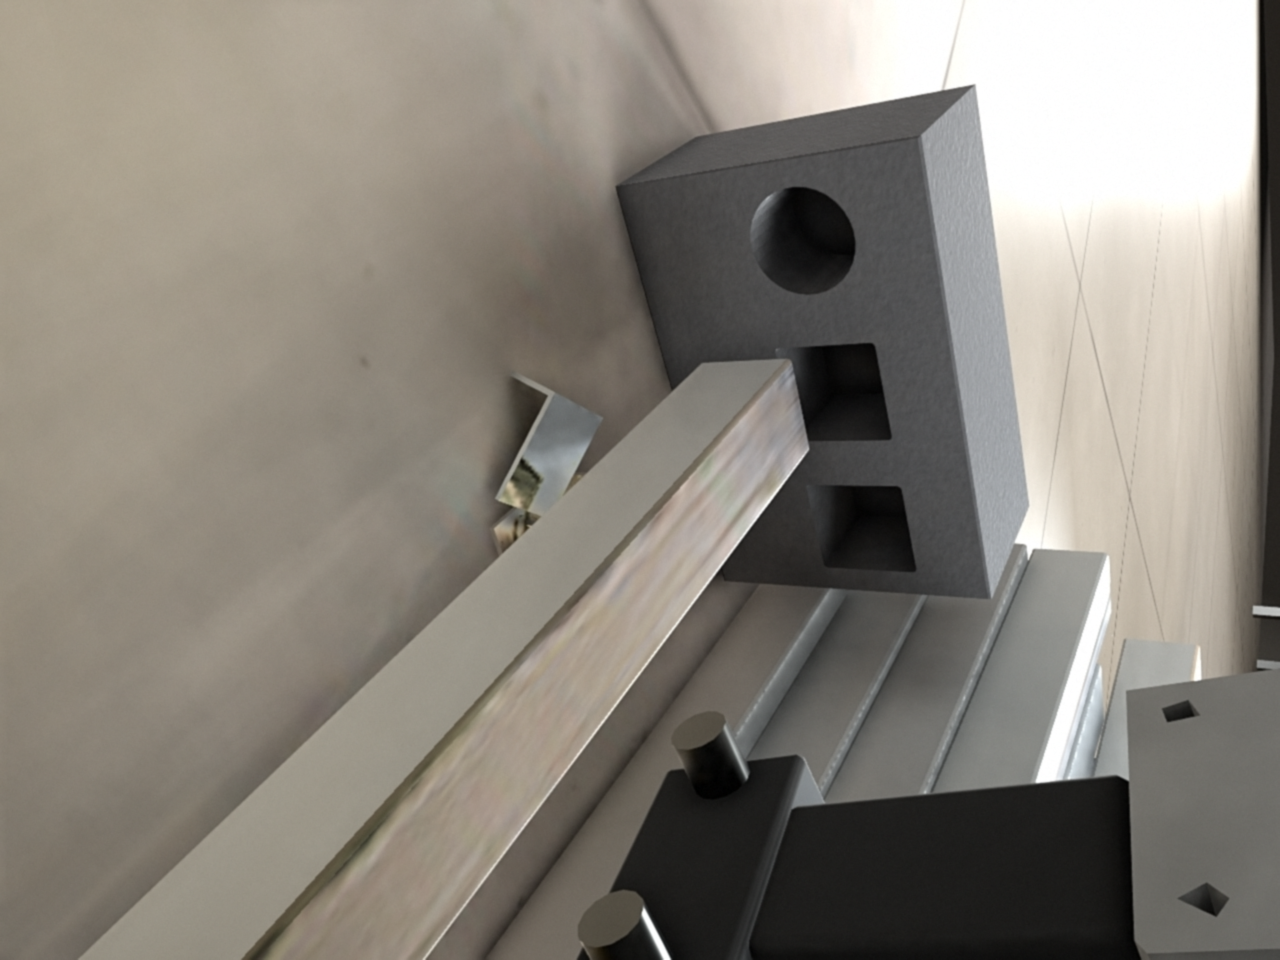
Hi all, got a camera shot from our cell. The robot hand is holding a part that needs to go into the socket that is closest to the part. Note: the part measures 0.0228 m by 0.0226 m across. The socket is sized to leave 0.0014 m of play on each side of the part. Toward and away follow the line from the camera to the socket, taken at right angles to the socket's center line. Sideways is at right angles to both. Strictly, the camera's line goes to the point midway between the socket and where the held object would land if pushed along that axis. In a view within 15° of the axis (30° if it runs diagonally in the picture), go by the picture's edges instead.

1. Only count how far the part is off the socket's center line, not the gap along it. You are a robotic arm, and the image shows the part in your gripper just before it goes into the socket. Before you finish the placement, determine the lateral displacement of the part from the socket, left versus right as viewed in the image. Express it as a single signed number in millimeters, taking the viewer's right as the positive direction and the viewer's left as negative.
-12.3 mm
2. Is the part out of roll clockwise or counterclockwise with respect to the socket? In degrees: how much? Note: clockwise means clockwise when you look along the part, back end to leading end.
Clockwise, 1°
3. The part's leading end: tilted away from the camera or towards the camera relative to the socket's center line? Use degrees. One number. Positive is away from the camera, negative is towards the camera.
1
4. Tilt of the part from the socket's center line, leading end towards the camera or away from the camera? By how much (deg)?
Away, 1°
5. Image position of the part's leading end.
(754, 407)
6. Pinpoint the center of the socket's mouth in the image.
(833, 394)
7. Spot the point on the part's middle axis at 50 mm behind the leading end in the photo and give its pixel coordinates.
(654, 519)
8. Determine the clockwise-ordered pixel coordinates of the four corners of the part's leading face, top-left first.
(699, 363), (791, 358), (809, 451), (720, 451)
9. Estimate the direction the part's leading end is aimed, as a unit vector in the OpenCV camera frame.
[0.47, -0.48, 0.74]
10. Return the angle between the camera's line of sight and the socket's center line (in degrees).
33°
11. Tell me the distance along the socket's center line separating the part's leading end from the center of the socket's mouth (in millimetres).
22.8 mm
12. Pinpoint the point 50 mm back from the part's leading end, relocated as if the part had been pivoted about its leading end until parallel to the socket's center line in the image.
(652, 523)
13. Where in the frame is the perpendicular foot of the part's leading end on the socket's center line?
(798, 438)
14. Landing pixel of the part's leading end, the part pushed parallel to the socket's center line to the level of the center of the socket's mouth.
(791, 364)
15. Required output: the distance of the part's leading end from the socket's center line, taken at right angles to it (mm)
12.3 mm
